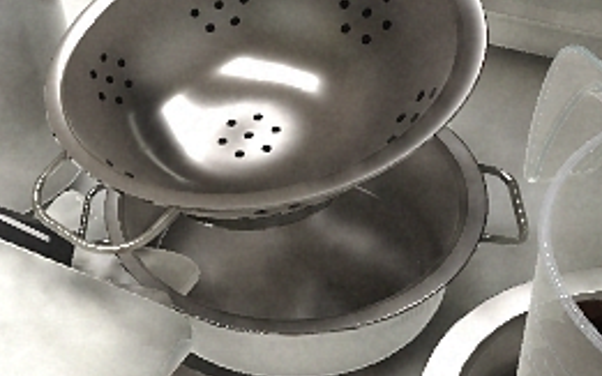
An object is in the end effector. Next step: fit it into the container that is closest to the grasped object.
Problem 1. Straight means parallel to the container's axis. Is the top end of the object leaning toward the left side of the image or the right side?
Left side
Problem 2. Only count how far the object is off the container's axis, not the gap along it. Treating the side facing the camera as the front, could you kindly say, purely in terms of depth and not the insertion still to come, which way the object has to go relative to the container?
Toward the front
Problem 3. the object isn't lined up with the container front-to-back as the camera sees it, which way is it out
back, away from the camera
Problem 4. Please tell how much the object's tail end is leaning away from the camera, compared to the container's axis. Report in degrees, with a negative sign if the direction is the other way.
-5
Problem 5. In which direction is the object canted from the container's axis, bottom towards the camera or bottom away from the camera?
Away
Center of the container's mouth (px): (276, 191)
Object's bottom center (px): (250, 151)
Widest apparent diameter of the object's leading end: 216 px
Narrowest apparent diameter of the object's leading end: 149 px
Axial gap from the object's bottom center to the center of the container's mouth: 14.6 mm
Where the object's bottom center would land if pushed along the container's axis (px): (252, 184)
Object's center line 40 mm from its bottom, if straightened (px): (245, 41)
